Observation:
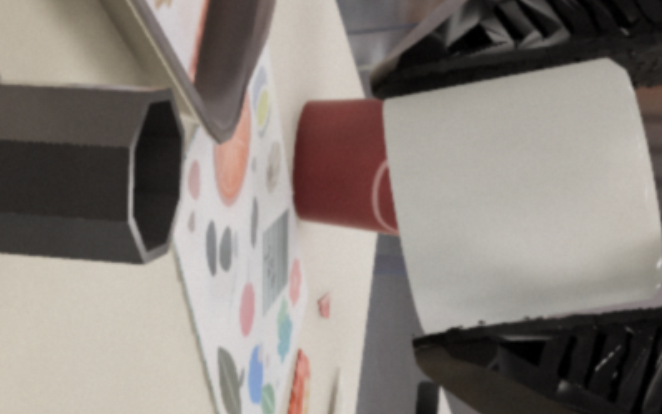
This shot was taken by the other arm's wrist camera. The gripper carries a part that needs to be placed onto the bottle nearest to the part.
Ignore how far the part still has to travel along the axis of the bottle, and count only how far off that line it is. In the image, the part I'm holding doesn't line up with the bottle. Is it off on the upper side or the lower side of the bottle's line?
lower

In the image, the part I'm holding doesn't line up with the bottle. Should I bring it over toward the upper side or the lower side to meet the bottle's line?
upper

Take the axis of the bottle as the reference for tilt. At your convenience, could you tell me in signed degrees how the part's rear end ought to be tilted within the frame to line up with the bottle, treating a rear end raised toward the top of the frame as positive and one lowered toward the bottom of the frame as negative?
-13.8°

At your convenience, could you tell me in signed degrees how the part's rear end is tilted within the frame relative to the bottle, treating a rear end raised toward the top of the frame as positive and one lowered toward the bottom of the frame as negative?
+13.8°

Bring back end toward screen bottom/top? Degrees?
Toward screen bottom, 13.8°

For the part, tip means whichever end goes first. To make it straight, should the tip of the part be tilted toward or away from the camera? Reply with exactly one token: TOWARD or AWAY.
AWAY

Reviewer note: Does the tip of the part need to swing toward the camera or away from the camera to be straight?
The tip needs to swing 3.7° away from the camera.

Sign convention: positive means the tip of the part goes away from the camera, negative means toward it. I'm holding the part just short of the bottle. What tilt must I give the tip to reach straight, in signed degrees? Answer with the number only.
3.7
